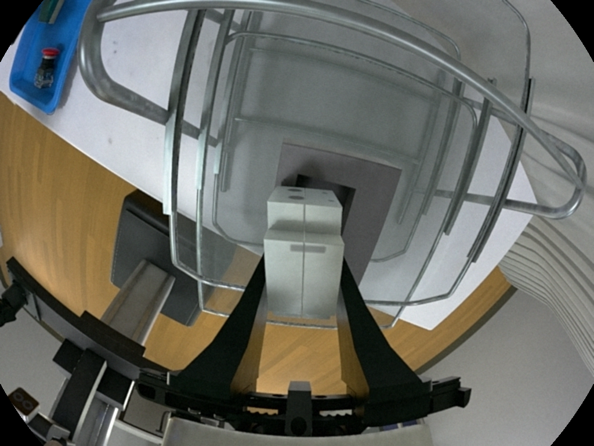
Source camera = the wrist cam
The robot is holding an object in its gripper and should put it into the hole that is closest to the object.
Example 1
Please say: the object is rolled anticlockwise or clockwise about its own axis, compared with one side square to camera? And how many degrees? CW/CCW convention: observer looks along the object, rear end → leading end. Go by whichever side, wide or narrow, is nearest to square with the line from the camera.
1° clockwise
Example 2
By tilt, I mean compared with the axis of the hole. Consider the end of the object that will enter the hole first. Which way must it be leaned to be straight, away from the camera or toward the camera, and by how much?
Toward the camera, 4°
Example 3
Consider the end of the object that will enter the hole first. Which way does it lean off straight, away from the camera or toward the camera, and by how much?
Away from the camera, 4°
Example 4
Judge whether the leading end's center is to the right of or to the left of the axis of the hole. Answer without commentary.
left
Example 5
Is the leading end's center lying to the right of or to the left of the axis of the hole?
left
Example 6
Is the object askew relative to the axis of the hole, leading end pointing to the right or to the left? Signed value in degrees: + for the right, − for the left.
4
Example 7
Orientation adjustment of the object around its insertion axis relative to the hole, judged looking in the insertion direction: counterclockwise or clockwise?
clockwise
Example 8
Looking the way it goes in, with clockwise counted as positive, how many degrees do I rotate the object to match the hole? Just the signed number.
+10
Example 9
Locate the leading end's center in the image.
[303, 239]
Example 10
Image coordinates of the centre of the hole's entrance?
[314, 233]
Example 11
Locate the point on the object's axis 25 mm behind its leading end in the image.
[303, 260]
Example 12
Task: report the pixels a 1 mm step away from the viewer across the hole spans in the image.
1.3
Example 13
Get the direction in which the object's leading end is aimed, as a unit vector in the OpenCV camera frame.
[0.03, -0.40, 0.92]
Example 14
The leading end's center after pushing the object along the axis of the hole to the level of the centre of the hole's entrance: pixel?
[302, 234]
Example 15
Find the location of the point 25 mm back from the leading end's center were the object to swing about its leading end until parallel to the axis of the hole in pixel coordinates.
[306, 262]
